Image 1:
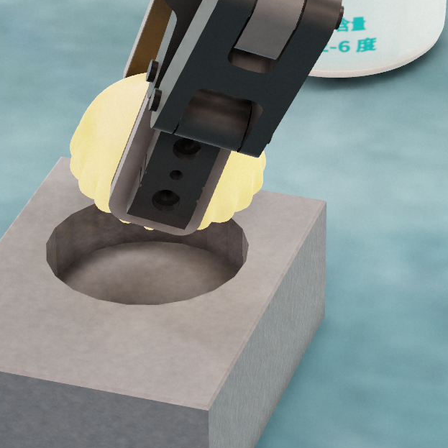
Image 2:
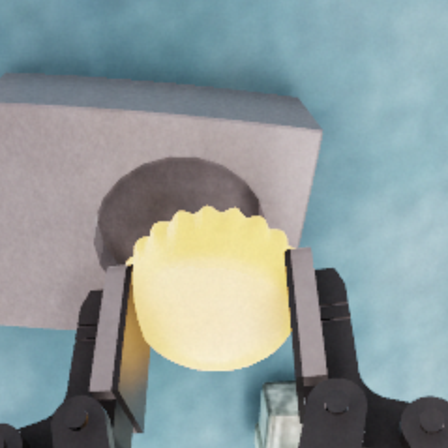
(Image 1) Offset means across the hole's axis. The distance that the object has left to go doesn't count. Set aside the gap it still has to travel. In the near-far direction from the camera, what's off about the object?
It's too far from the camera.

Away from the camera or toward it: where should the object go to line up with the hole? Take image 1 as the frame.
Toward it

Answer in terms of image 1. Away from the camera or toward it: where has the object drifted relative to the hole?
Away from it

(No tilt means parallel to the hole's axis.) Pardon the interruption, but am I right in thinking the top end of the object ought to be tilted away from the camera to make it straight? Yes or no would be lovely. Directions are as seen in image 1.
Yes

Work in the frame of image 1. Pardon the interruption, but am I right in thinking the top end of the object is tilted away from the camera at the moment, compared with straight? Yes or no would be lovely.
No

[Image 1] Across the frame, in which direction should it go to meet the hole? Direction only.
left

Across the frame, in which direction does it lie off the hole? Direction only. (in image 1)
right

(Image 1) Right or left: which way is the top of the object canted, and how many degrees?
Right, 5.6 degrees
